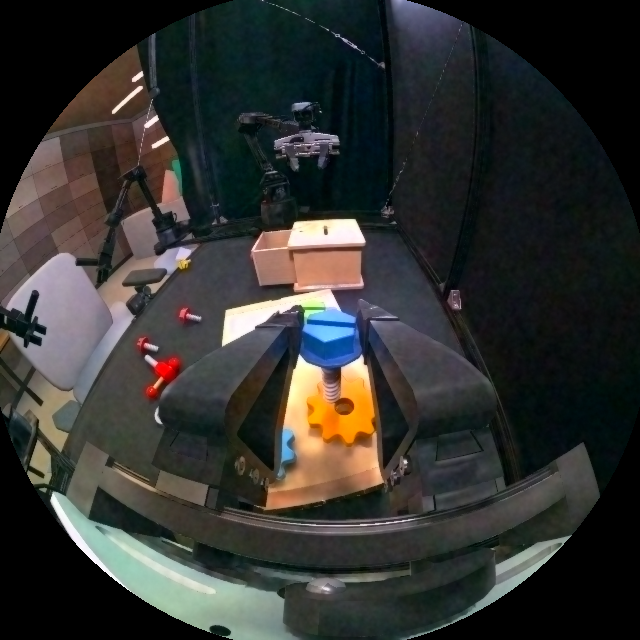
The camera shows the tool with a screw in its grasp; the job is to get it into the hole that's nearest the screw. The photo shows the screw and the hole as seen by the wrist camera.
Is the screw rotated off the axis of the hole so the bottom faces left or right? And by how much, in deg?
0°
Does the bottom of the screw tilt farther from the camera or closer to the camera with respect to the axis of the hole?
closer
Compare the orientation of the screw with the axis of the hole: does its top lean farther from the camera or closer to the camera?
farther
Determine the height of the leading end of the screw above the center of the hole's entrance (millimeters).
11.0 mm
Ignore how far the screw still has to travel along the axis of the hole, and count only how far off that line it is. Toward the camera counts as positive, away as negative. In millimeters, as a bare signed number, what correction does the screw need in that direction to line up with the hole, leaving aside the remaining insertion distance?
1.7
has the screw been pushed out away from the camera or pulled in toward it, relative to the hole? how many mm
pushed out away from the camera, 1.7 mm
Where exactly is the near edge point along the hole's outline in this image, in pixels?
[344, 415]
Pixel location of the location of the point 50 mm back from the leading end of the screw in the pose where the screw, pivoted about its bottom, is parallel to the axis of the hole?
[330, 347]
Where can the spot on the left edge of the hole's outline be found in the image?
[334, 406]
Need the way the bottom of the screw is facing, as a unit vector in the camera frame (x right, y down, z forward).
[0.05, 0.82, 0.57]
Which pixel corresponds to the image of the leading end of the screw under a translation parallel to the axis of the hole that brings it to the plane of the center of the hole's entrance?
[332, 404]
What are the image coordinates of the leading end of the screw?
[331, 396]
